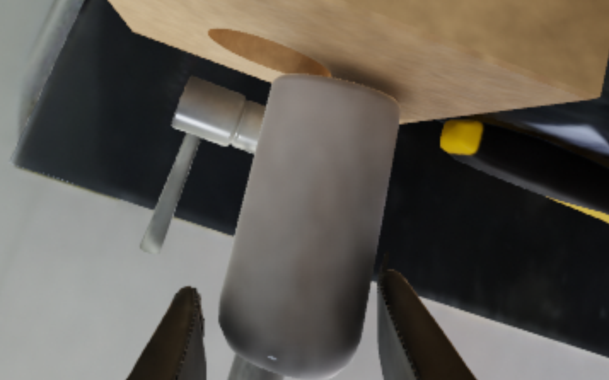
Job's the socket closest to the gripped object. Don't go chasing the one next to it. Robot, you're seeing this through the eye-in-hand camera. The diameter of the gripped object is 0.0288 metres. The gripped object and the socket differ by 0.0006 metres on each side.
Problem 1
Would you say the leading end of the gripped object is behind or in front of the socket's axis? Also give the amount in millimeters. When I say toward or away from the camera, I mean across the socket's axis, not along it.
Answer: 2 mm in front
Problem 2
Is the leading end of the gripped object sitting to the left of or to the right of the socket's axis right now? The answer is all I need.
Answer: right
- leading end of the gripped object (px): [336, 90]
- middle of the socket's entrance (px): [268, 55]
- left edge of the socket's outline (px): [208, 34]
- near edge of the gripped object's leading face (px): [346, 78]
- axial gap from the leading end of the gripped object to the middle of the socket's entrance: 3 mm
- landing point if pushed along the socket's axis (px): [340, 79]
